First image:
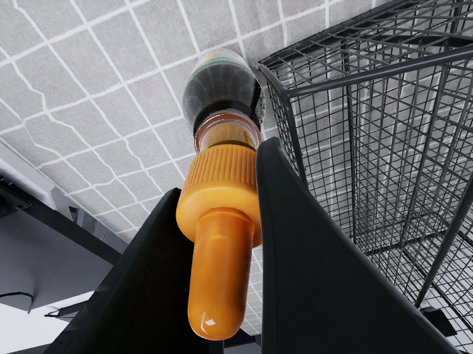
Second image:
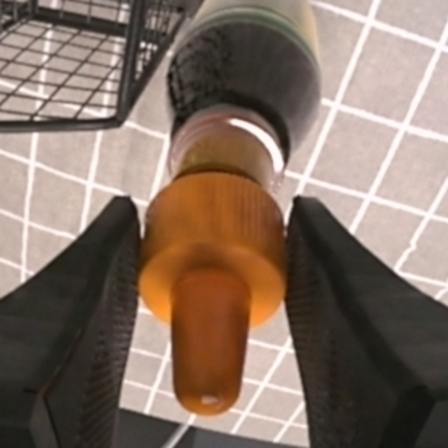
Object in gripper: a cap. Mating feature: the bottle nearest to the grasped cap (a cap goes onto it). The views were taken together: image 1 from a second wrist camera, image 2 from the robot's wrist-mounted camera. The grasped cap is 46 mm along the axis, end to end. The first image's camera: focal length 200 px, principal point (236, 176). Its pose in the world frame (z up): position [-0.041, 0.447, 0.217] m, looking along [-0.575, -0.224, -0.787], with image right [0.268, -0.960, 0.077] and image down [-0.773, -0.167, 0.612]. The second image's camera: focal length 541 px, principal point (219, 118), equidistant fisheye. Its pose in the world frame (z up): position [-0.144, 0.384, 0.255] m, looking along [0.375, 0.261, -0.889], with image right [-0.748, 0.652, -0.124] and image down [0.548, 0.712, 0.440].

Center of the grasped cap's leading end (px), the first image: (230, 182)
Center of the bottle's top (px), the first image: (230, 168)
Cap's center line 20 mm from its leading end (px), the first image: (225, 225)
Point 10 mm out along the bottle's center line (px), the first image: (231, 184)
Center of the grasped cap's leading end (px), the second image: (214, 228)
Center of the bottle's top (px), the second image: (216, 207)
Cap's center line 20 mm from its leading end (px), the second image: (210, 295)
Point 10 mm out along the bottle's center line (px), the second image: (210, 233)
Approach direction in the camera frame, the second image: [0.12, -0.44, 0.89]
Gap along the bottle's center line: 0.0082 m
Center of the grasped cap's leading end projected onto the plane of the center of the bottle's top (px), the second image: (218, 207)
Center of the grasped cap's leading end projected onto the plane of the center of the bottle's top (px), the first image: (229, 169)
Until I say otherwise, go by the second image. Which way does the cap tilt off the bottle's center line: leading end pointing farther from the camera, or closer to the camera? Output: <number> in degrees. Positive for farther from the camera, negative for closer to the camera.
-3
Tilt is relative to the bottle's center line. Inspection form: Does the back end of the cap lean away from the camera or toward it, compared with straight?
The back end leans 3° away from the camera.
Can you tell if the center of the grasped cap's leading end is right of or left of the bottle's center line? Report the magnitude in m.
0.0005 m right
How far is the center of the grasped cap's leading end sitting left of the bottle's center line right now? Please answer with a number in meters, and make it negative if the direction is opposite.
-0.0005
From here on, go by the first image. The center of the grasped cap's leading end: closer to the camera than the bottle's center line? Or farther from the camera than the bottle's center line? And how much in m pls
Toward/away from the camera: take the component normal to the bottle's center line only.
0.0004 m farther
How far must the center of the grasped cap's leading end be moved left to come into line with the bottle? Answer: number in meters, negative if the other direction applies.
-0.0004
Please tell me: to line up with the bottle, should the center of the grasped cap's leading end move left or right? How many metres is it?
0.0004 m right
